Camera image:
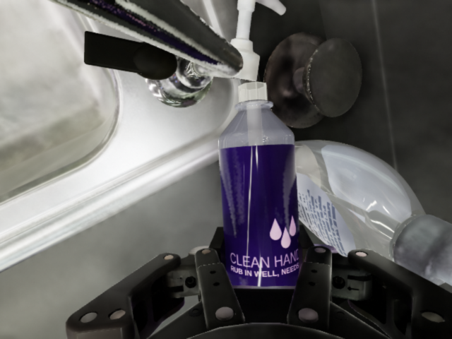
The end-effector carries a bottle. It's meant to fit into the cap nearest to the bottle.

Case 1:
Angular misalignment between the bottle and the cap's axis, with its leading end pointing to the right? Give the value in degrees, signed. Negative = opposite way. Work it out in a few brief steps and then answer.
Leading end at x=252, y=86
50 mm back along its center line: x=256, y=165
If it were straight, that would be at x=241, y=162
The difference has a component of 15.0 px to the right
At about 1.52 px/mm, that's 15.0 / 1.52 = 9.9 mm
Its back end leans asin(9.9 / 50) = 11° that way, so its leading end points to the left
=> -11
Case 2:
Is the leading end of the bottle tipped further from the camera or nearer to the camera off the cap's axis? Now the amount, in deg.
Further, 16°
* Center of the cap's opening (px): x=236, y=78
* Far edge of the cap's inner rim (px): x=237, y=79
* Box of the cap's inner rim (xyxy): [220, 76, 253, 80]
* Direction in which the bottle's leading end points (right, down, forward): [-0.06, -1.00, -0.03]
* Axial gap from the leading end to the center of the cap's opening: 3.2 mm
